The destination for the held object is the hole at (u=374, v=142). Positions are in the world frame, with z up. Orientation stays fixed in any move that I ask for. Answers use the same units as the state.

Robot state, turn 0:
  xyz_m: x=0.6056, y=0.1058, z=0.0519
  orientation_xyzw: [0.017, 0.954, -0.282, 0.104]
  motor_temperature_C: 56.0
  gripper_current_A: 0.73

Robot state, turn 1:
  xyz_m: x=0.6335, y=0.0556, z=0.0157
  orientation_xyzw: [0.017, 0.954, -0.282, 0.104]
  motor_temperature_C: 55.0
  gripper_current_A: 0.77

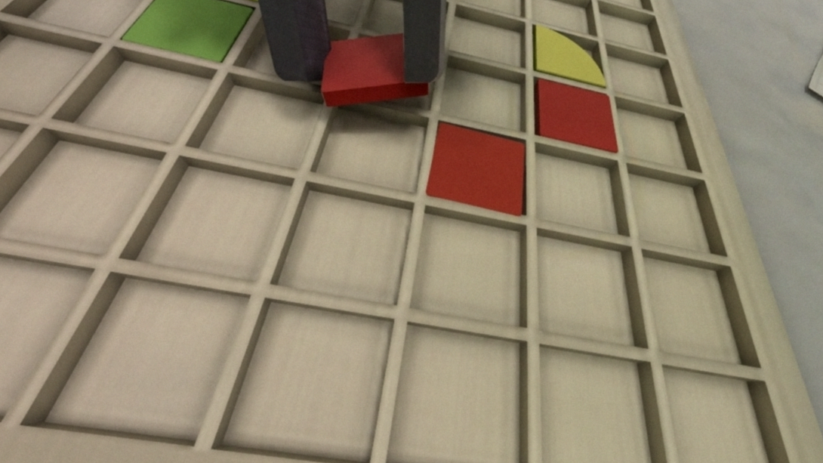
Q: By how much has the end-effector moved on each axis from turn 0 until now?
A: x=0.0279, y=-0.0502, z=-0.0362

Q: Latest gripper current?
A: 0.77 A

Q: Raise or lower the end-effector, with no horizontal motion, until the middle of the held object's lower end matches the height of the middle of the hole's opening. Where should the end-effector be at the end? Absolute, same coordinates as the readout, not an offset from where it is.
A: x=0.6335, y=0.0556, z=0.0100

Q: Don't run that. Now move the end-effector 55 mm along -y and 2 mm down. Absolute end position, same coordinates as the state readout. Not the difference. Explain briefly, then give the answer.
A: Now at x=0.6335, y=0.0556, z=0.0157
Move by x=0.0000, y=-0.0550, z=-0.0020
x: 0.6335 + 0.0000 = 0.6335
y: 0.0556 - 0.0550 = 0.0006
z: 0.0157 - 0.0020 = 0.0137
So: x=0.6335, y=0.0006, z=0.0137
